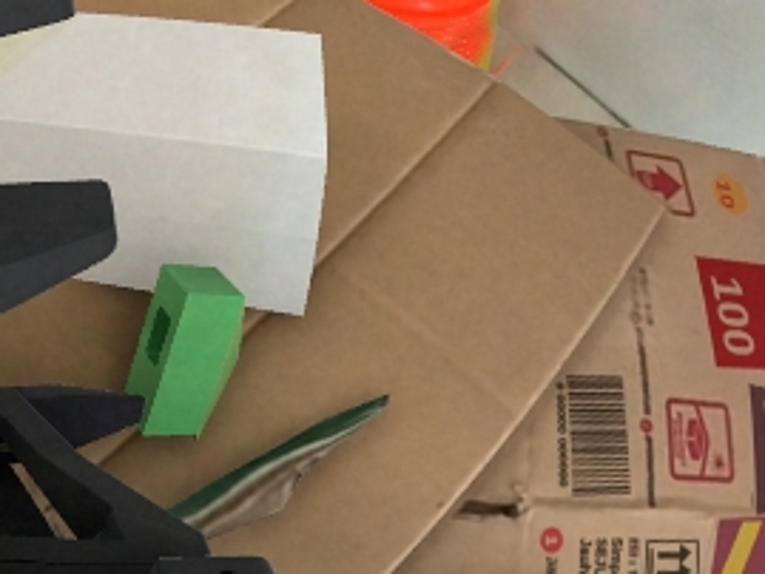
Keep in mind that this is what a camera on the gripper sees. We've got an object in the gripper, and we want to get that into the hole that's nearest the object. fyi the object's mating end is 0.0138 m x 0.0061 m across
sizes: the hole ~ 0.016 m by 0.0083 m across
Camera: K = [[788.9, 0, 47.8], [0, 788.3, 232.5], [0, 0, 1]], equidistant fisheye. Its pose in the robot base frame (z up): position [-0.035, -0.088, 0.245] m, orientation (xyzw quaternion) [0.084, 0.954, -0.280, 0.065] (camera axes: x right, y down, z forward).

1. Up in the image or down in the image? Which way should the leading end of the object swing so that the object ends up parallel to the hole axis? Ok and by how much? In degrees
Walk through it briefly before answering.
Leading end at [142, 408]
20 mm back along its center line: [77, 417]
If it were straight, that would be at [75, 409]
The difference has a component of 8.5 px down in the image
At about 3.74 px/mm, that's 8.5 / 3.74 = 2.3 mm
Its tail end leans asin(2.3 / 20) = 7° that way, so its leading end points up in the image
=> down, 7°
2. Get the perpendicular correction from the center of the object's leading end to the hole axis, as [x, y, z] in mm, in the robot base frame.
[-3.8, -18.5, 7.0]
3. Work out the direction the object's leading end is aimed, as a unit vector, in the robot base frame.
[-0.87, -0.13, -0.48]
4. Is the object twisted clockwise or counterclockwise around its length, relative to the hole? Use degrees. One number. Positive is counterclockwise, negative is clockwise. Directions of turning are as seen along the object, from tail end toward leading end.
6
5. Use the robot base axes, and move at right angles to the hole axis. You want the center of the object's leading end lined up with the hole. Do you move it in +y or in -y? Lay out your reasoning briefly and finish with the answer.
Move down in the image ≈ -20.2 mm, along [0.20, 0.91, -0.37]
Move away from the camera ≈ 0.6 mm, along [0.44, -0.42, -0.80]
y: -20.2 × 0.91 + 0.6 × -0.42 = -18.6 mm
=> -y
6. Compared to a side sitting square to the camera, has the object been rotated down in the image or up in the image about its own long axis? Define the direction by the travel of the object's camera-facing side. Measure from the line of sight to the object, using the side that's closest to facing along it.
down
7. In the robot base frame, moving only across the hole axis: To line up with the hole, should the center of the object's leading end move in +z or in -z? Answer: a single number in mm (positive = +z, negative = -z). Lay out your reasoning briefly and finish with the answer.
Move down in the image ≈ -20.2 mm, along [0.20, 0.91, -0.37]
Move away from the camera ≈ 0.6 mm, along [0.44, -0.42, -0.80]
z: -20.2 × -0.37 + 0.6 × -0.8 = 7.0 mm
=> 7.0
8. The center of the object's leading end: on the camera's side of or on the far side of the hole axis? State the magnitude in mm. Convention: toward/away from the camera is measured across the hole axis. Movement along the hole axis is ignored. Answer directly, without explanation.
camera's side, 0.6 mm
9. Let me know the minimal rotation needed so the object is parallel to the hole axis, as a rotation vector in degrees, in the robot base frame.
[4, 0, -6]
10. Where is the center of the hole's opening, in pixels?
[157, 336]
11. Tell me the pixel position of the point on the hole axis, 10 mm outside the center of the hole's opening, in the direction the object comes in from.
[125, 335]
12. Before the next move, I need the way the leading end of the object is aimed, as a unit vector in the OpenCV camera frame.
[0.91, -0.02, 0.40]
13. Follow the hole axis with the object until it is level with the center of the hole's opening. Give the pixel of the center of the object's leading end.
[157, 408]
